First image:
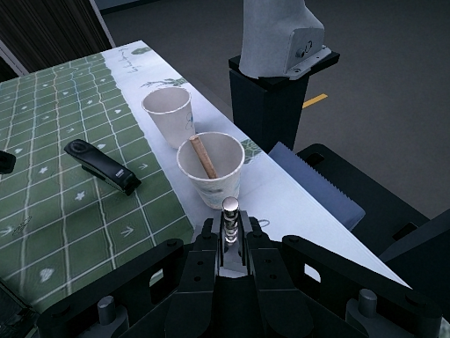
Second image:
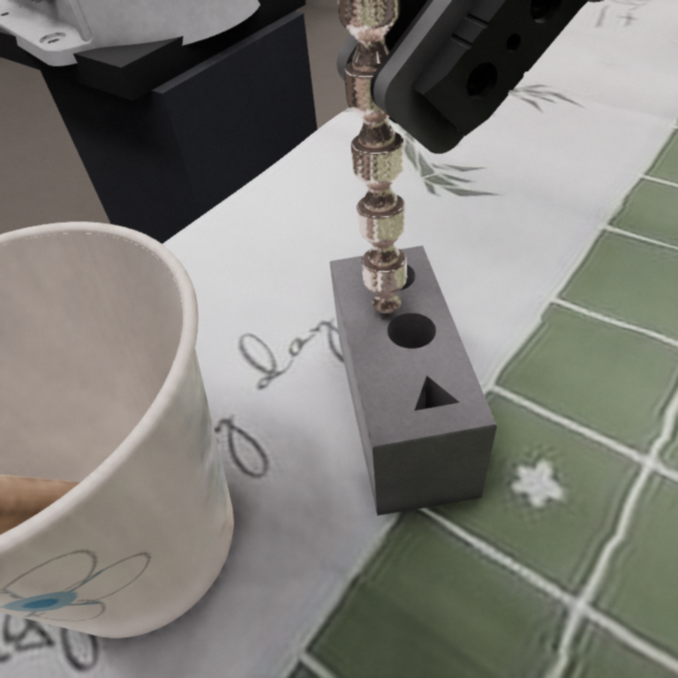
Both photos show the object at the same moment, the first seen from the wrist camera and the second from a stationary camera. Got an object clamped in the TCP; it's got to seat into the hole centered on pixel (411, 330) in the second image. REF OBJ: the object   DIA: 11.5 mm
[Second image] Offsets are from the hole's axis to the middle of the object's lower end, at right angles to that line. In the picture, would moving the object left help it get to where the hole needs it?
No

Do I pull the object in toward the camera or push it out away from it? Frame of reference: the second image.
Pull it in toward the camera, 6.9 mm.

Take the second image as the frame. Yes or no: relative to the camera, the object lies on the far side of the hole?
Yes

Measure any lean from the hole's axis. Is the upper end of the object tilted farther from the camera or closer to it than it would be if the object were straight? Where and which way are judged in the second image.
farther

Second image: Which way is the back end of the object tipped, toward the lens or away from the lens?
Away from the lens

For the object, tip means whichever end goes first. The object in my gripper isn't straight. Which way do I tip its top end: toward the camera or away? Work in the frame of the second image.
Toward the camera.
